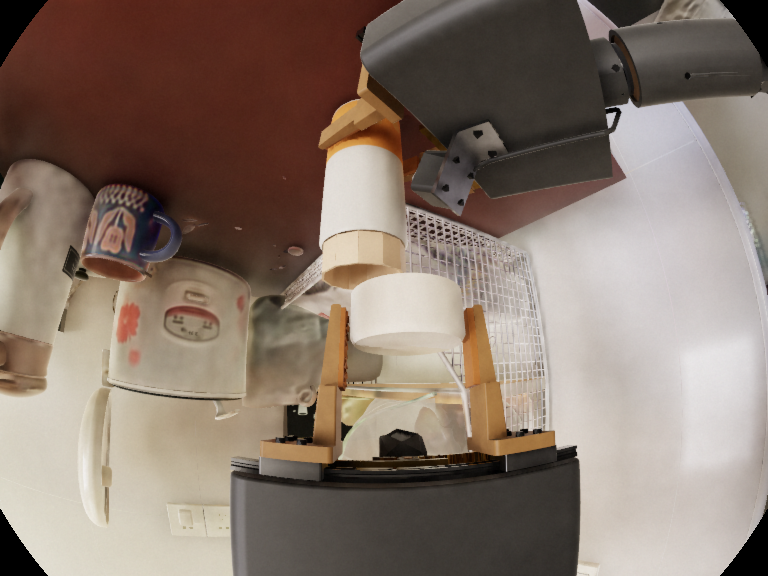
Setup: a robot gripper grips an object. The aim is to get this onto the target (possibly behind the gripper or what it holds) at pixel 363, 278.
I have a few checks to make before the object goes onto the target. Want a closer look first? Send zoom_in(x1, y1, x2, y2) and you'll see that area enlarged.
zoom_in(230, 110, 580, 460)
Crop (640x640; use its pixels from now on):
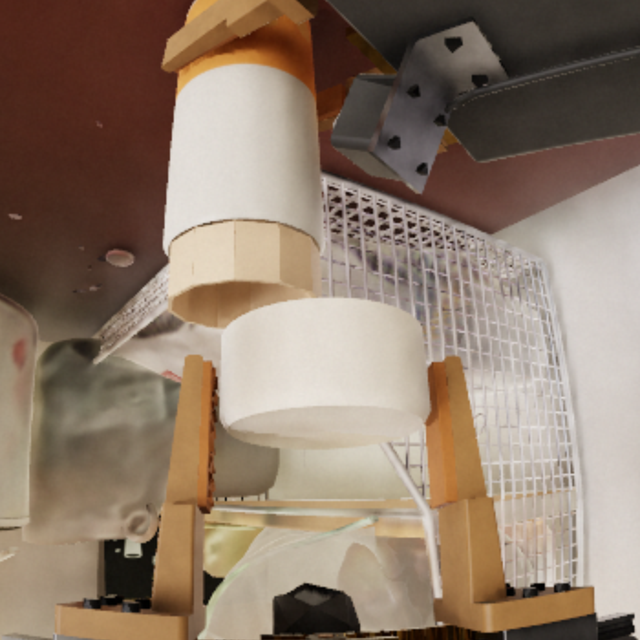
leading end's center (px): (322, 341)
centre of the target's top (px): (243, 308)
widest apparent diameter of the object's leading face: 201 px
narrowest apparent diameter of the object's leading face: 76 px
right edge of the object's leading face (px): (420, 340)
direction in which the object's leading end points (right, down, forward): [-0.01, -0.92, 0.40]
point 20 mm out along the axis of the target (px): (243, 372)

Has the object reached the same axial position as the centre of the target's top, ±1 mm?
no
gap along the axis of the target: 18 mm
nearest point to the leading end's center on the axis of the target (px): (243, 364)
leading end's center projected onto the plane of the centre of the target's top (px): (319, 277)
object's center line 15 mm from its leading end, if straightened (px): (324, 399)

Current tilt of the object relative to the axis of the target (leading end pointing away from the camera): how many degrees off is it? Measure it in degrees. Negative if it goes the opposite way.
6

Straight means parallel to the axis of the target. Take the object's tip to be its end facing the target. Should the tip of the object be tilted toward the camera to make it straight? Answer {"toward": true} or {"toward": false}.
{"toward": true}

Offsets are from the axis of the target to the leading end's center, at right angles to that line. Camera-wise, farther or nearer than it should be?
Nearer

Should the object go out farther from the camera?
Yes
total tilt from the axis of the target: 6°
